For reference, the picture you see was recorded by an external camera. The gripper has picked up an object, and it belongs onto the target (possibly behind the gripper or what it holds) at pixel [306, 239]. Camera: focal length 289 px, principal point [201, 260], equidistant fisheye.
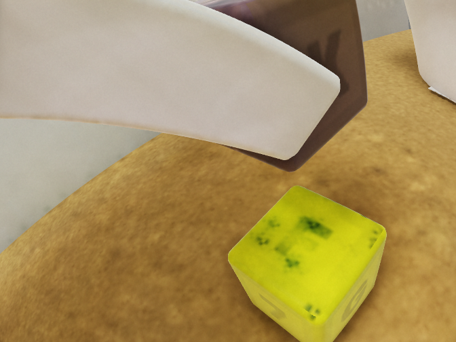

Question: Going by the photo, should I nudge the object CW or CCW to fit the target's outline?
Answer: Nudge it 2° CCW.
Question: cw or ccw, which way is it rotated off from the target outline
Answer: cw
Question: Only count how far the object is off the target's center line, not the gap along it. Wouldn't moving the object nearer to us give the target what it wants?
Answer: Yes
